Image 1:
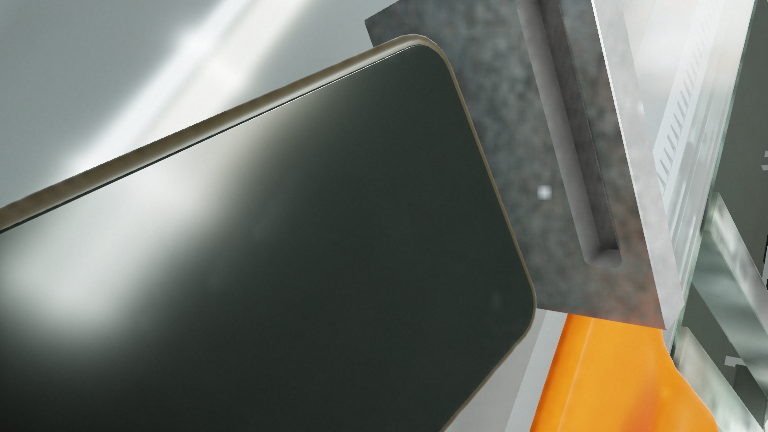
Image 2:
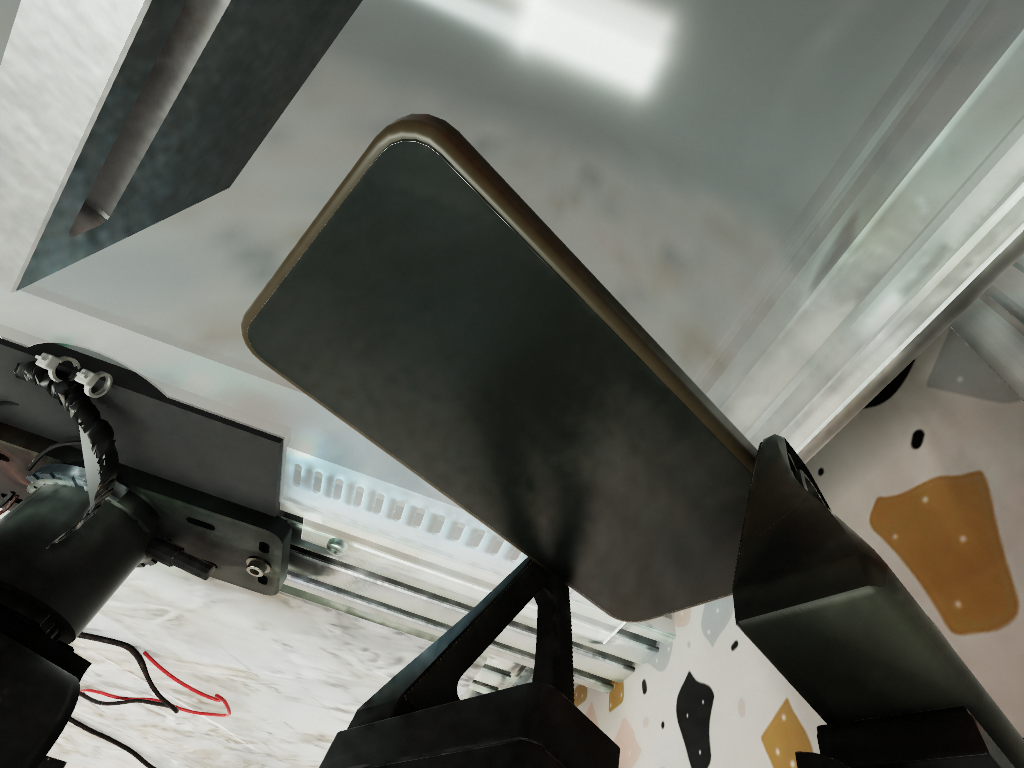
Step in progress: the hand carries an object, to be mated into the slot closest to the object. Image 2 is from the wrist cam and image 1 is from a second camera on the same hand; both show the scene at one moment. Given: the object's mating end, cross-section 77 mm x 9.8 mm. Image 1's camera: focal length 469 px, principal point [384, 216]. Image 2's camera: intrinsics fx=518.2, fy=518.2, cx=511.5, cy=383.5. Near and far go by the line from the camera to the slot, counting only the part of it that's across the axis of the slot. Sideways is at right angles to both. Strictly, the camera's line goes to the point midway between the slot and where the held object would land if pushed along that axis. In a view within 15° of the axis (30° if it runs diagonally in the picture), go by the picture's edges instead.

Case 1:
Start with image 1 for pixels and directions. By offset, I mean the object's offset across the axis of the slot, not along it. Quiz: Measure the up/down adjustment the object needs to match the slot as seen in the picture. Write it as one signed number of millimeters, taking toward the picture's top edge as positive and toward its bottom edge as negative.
-4.1 mm

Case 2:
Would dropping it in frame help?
Yes

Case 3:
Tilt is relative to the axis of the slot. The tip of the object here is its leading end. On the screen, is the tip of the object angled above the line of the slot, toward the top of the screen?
Yes

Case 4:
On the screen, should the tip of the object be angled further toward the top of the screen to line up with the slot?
No

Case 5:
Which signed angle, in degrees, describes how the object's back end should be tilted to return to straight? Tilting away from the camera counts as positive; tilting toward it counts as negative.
-2°

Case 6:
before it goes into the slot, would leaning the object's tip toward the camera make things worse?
yes

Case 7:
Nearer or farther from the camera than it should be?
farther

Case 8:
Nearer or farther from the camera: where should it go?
nearer

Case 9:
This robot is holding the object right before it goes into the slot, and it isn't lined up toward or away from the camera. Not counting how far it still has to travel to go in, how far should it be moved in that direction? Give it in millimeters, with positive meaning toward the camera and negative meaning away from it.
+4.4 mm
